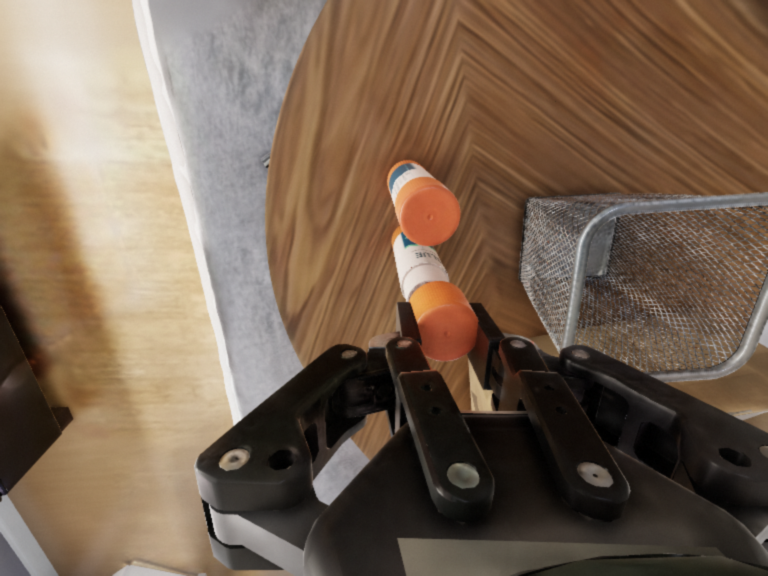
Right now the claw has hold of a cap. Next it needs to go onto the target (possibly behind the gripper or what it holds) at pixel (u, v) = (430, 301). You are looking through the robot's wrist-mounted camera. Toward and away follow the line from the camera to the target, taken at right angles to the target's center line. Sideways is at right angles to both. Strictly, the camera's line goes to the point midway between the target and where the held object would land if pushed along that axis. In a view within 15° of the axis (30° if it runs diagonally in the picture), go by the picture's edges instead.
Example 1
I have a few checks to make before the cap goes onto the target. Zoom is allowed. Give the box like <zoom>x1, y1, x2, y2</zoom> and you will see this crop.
<zoom>360, 240, 490, 370</zoom>
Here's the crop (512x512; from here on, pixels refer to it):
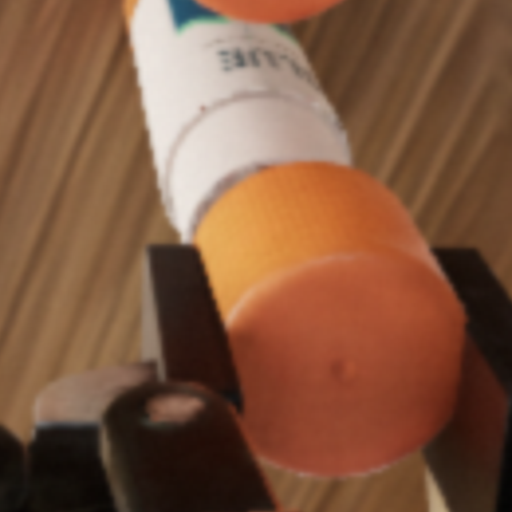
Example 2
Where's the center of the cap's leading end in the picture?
(303, 269)
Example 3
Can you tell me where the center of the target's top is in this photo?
(278, 242)
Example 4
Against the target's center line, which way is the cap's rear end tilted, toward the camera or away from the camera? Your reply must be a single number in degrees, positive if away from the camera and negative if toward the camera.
-3
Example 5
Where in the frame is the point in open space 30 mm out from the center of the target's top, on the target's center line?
(323, 369)
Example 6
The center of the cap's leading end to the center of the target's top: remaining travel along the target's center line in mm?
12.6 mm
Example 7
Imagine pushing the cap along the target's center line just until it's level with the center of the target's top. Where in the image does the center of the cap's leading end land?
(285, 222)
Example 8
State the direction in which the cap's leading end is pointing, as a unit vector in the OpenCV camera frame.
[-0.03, -0.37, 0.93]
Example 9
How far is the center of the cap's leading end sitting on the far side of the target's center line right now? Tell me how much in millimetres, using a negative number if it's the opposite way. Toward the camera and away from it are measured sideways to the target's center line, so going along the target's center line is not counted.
-2.4
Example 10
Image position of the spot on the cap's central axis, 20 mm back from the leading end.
(335, 350)
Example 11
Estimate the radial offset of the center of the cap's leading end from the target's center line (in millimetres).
2.9 mm
